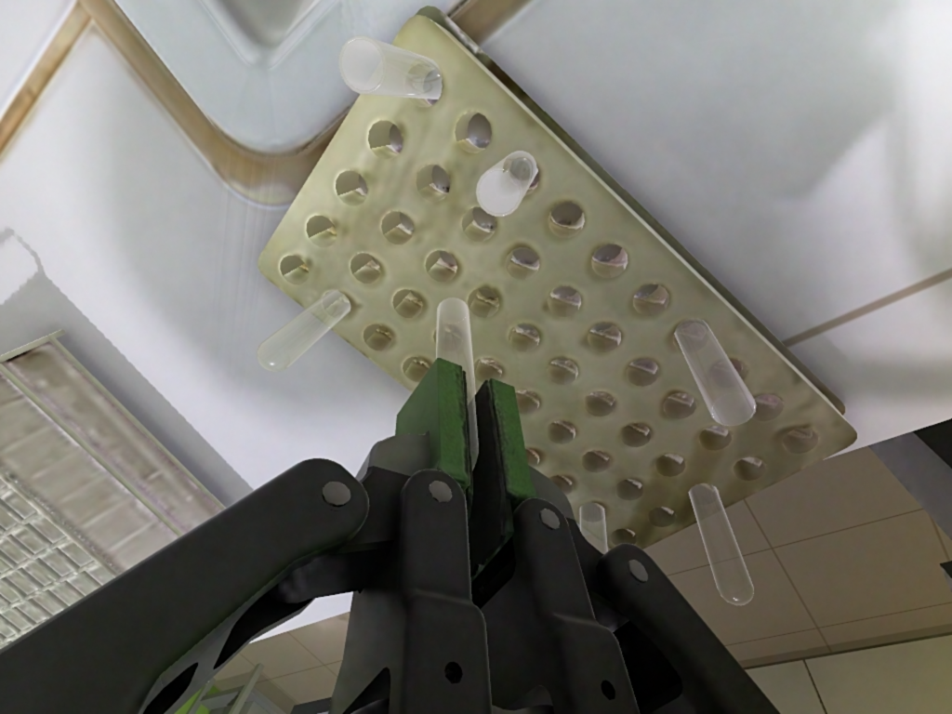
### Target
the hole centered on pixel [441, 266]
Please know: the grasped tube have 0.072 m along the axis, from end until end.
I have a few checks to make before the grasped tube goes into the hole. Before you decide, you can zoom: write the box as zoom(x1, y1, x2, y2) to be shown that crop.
zoom(380, 200, 590, 410)
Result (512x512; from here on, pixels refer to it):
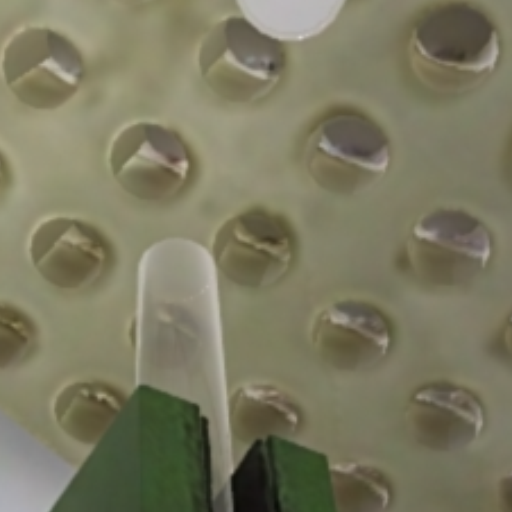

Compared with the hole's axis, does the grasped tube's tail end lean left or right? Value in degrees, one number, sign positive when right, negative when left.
13

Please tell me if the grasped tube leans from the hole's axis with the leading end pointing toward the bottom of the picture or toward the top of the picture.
Up

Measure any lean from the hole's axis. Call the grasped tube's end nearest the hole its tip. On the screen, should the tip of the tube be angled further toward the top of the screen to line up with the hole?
No

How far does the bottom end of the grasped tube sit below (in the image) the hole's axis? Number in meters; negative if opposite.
0.011

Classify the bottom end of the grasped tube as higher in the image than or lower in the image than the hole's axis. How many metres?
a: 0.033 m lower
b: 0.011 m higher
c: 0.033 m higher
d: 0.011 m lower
d

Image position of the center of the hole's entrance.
[148, 162]

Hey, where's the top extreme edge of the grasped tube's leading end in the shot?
[175, 236]

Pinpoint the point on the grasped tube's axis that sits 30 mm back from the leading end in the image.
[181, 396]

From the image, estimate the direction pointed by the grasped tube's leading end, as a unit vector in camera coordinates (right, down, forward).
[-0.06, -0.60, 0.80]

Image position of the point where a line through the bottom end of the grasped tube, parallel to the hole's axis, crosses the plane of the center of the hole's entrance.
[198, 233]

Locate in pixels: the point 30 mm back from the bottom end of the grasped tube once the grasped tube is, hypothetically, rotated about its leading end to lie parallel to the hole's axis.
[122, 361]
